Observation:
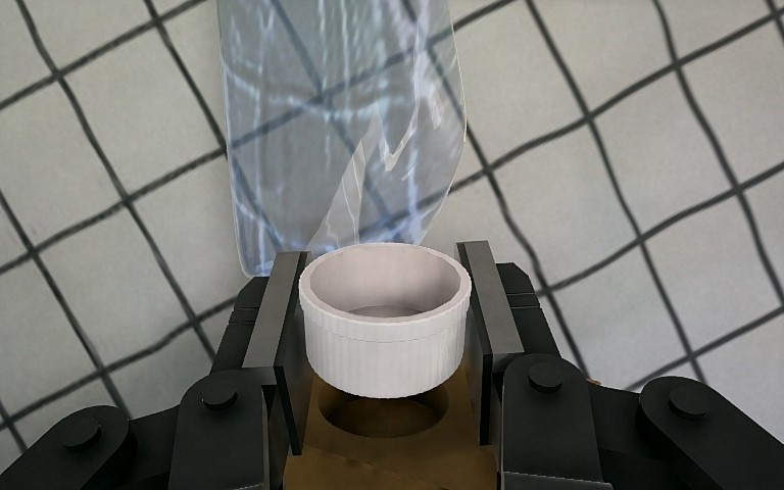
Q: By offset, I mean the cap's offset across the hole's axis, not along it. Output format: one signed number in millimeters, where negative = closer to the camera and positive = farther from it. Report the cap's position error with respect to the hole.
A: -19.2

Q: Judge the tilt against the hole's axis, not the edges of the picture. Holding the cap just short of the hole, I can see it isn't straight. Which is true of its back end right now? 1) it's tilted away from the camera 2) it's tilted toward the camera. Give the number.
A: 2

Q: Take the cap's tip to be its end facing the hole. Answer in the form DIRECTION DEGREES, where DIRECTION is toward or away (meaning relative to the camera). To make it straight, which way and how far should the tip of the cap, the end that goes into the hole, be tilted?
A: toward 7

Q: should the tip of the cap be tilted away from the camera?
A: no
